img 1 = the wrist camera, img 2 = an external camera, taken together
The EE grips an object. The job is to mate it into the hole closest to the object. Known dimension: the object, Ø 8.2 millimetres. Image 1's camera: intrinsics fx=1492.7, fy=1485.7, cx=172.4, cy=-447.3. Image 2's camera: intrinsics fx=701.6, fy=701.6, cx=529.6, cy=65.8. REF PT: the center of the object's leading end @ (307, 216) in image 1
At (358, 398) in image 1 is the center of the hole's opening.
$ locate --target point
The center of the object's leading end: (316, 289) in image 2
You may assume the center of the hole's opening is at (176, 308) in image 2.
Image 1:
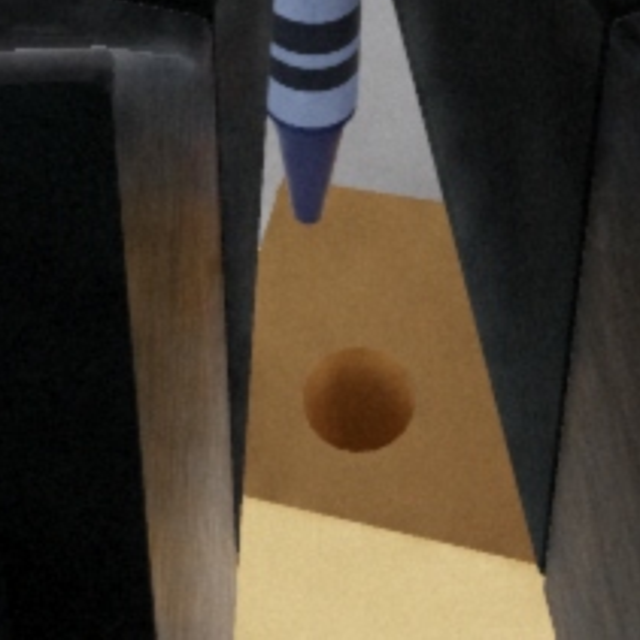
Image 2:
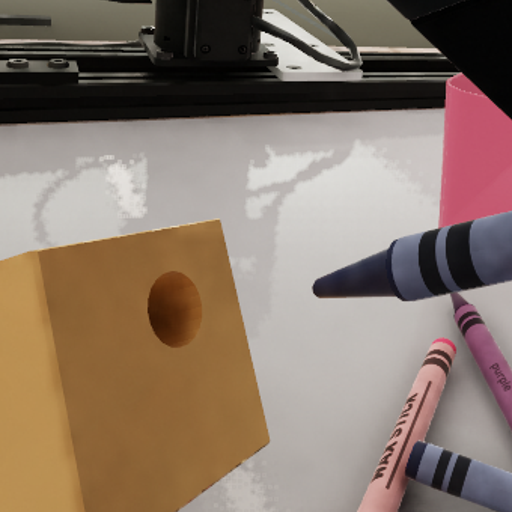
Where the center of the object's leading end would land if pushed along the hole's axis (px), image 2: (196, 324)
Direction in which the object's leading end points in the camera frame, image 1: [0.03, 0.91, 0.40]
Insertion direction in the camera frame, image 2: [-0.93, 0.32, 0.17]
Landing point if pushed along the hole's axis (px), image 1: (331, 361)

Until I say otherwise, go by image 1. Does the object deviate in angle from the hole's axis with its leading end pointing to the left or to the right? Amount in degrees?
Left, 7°

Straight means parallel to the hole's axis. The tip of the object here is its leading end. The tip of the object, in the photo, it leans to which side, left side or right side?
left
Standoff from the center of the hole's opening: 19 mm
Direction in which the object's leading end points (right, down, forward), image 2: [-0.92, 0.28, 0.29]
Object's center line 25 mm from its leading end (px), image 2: (481, 252)
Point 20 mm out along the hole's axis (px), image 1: (334, 243)

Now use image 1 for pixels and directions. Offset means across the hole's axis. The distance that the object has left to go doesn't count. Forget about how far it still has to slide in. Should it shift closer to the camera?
Yes
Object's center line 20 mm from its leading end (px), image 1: (310, 39)

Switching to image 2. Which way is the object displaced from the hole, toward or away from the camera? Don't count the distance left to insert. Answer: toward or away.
away
